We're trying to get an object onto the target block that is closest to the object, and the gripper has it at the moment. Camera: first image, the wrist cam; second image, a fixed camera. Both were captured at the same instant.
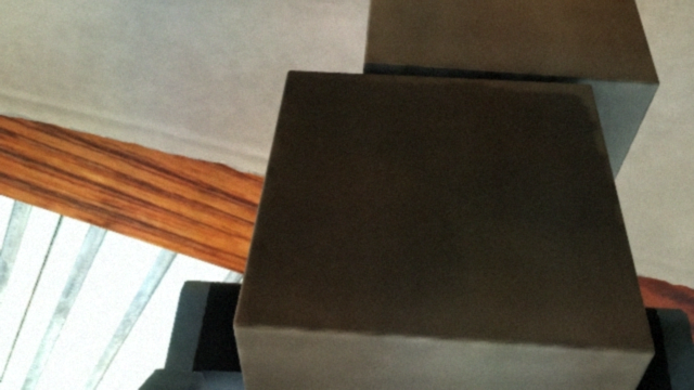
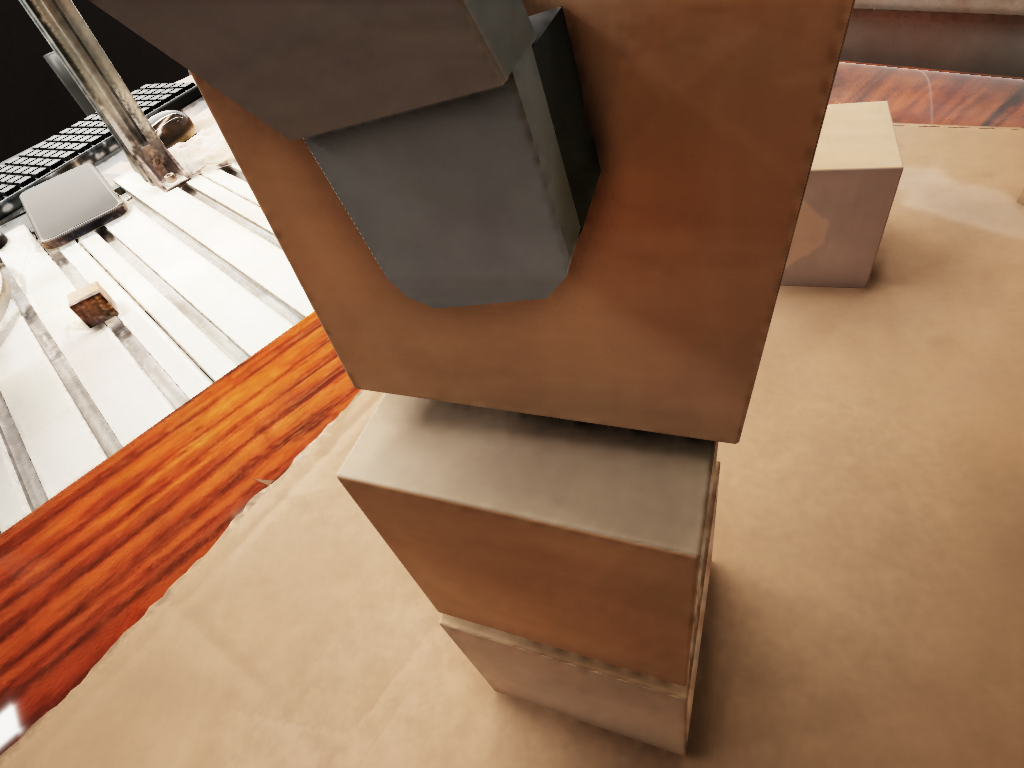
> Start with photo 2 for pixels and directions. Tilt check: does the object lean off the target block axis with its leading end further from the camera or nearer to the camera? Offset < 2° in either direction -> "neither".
neither
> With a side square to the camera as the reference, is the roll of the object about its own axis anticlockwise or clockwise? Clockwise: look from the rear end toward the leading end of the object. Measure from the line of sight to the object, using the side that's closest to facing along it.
Clockwise
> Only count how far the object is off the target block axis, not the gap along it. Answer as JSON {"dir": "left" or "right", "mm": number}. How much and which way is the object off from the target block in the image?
{"dir": "right", "mm": 6.1}
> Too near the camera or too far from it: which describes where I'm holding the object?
Too far from it.
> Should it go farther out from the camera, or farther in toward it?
Farther in toward the camera, 11.8 mm.
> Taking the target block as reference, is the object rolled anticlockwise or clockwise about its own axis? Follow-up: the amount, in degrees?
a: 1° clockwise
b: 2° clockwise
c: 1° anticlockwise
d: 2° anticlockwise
d
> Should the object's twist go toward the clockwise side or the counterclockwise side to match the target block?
clockwise
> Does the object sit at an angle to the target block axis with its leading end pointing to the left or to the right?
Left
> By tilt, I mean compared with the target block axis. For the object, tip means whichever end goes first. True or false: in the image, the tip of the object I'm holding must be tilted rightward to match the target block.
True
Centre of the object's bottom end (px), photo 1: (426, 188)
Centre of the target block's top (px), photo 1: (484, 174)
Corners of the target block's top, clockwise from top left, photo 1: (360, 61), (662, 83), (581, 261), (349, 243)
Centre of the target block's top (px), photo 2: (548, 370)
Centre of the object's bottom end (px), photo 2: (568, 293)
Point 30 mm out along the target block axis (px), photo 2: (516, 225)
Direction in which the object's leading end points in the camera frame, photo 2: [0.14, 0.66, 0.74]
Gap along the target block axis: 6.6 mm
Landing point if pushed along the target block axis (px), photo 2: (573, 320)
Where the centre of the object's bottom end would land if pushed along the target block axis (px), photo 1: (426, 166)
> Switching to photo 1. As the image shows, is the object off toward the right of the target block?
No
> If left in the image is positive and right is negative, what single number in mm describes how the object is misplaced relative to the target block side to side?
+12.9 mm
